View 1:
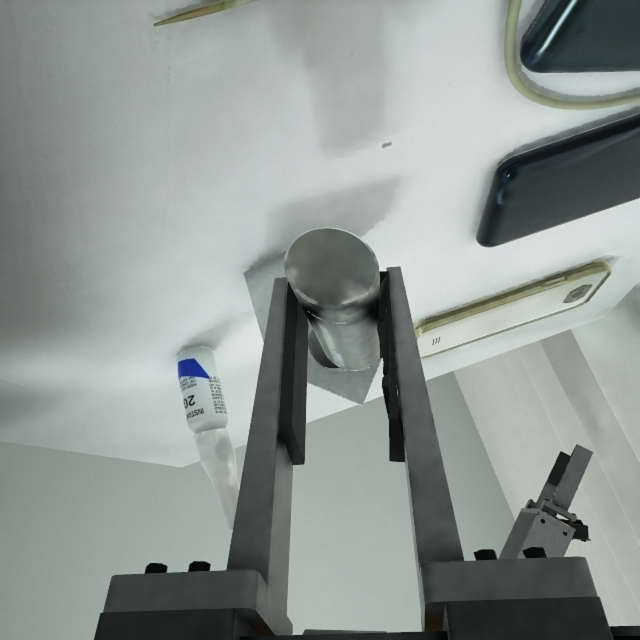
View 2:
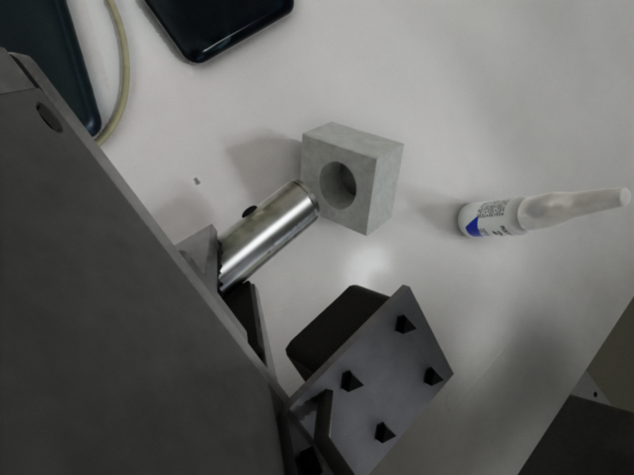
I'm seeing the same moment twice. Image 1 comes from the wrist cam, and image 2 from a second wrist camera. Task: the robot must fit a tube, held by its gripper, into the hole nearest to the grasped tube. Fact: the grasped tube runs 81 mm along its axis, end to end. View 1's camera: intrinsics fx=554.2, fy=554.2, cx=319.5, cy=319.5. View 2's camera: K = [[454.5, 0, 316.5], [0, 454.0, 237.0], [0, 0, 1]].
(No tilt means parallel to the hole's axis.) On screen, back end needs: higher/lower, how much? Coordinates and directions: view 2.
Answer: Higher, 7°
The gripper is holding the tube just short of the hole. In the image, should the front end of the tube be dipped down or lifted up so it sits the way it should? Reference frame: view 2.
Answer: down
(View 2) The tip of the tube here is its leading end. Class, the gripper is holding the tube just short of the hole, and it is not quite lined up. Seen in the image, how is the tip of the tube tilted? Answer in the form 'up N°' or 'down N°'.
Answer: up 7°
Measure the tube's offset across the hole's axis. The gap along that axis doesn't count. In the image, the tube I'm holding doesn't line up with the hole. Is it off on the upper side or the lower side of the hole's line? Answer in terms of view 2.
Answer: upper
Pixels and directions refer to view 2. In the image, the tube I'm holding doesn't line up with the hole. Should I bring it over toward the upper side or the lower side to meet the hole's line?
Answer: lower
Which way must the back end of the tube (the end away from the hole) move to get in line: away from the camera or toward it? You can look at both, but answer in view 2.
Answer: Toward it
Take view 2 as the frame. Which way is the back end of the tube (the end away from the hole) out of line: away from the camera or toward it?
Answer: Away from the camera
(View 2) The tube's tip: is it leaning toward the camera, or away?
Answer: toward
